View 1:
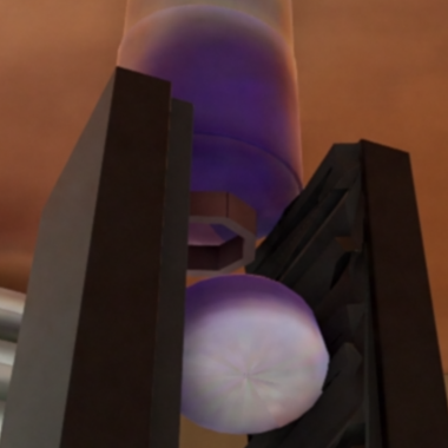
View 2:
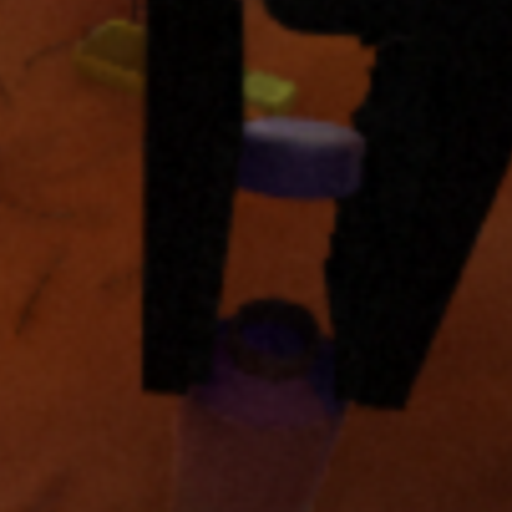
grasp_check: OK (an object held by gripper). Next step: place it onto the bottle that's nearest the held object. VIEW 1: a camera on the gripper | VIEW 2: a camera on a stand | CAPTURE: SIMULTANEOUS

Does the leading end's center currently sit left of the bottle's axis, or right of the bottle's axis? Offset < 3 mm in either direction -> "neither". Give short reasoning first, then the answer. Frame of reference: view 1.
Leading end at (235,332), bottle at (203,247)
Gap along the axis ≈ 17.9 mm
Pushed straight on, it lands at (236,197)
Its miss has a component of 32.5 px right
Scale that way ≈ 8.42 px/mm
Offset = 32.5 / 8.42 = 3.9 mm
Answer: Right

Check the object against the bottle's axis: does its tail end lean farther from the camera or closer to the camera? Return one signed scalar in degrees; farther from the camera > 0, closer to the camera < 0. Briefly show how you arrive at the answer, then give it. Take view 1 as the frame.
If it were straight, the object would be seen about 59° from end-on
It's seen about 38° from end-on
Its tail end leans 59 - 38 = 21° closer to the camera, so its leading end points farther from the camera
Answer: -21

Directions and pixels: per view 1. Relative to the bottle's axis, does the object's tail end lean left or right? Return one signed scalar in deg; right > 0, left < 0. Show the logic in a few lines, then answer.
Leading end at (235,332)
10 mm back along its center line: (250,395)
If it were straight, that would be at (235,420)
The difference has a component of 14.0 px right
At about 10.08 px/mm, that's 14.0 / 10.08 = 1.4 mm
Its tail end leans asin(1.4 / 10) = 8° that way, so its leading end points left
Answer: 8

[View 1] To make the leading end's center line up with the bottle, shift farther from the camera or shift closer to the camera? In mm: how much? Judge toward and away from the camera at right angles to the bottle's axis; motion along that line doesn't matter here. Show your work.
View 1: leading end at (235,332), bottle at (203,247)
View 2: leading end at (291,184), bottle at (275,330)
Let g be the gap along the axis, d the offset away from view 1's camera, and s the offset to the right in view 1
s ≈ 3.9 mm
In view 1 it looks 8.9 mm out along the axis: 0.82 g + 0.57 d - 0.01 s = 8.9
In view 2 it looks 19.9 mm out along the axis: 0.68 g - 0.62 d + 0.39 s = 19.9
Solving: g = 17.9 mm, d = -10.0 mm
Answer: 10.0 mm farther
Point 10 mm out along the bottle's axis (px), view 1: (201,318)
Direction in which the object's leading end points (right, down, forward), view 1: [-0.18, -0.42, 0.89]
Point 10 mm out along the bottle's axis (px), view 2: (286,281)
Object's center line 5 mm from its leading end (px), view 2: (296,147)
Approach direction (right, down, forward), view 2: [0.01, 0.65, 0.76]
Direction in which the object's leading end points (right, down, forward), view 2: [-0.03, 0.89, 0.46]
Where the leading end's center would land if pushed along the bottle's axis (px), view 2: (272,276)
